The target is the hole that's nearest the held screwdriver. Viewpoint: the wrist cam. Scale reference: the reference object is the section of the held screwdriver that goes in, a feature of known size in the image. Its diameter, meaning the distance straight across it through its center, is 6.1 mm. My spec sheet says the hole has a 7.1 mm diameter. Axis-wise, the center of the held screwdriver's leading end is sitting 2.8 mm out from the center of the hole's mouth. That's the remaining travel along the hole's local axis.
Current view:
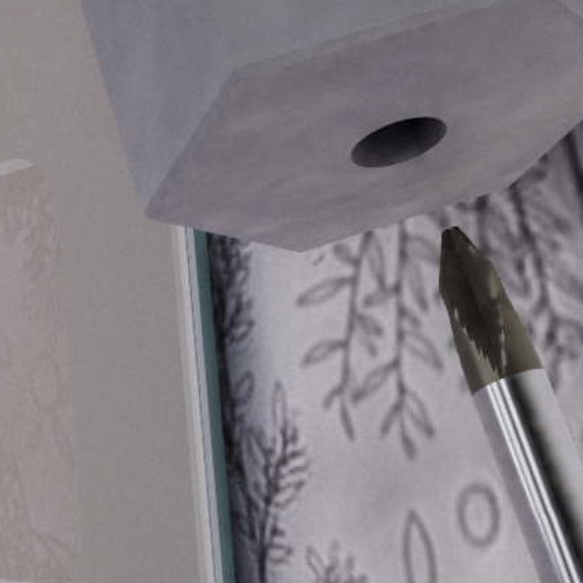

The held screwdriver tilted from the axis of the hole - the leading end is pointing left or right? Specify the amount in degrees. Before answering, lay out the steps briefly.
Leading end at x=450, y=230
20 mm back along its center line: x=538, y=464
If it were straight, that would be at x=534, y=465
The difference has a component of 4.3 px right
At about 13.09 px/mm, that's 4.3 / 13.09 = 0.3 mm
Its tail end leans asin(0.3 / 20) = 1° that way, so its leading end points left
Final answer: left, 1°
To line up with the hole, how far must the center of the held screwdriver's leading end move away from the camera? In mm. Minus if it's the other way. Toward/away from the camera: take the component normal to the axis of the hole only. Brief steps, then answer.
Leading end at x=450, y=230, hole at x=398, y=143
Gap along the axis ≈ 2.8 mm
Pushed straight in, it lands at x=438, y=198
Its miss has a component of 65.7 px away from the camera
Scale that way ≈ 4.9 px/mm
Offset = 65.7 / 4.9 = 13.4 mm
Final answer: -13.4
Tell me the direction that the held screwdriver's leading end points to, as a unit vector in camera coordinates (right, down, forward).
[-0.35, -0.91, 0.22]
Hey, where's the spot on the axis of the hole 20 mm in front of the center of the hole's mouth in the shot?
x=492, y=408
